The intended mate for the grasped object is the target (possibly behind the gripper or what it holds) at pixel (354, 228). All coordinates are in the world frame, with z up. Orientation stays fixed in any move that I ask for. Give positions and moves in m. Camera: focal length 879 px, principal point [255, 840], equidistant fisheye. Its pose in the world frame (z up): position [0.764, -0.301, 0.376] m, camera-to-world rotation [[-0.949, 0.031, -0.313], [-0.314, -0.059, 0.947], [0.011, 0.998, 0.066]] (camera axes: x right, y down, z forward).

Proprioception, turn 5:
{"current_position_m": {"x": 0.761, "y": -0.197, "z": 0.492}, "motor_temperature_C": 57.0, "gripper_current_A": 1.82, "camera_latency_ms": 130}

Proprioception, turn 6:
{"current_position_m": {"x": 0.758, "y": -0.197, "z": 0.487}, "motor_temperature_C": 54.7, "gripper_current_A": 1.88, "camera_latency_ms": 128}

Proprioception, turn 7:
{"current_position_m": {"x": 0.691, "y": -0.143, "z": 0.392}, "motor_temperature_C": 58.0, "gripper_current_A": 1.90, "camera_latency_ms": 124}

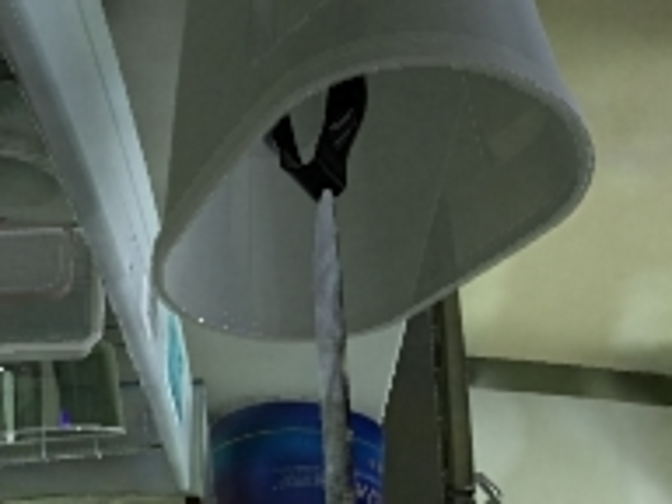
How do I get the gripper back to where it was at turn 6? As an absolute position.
{"x": 0.758, "y": -0.197, "z": 0.487}
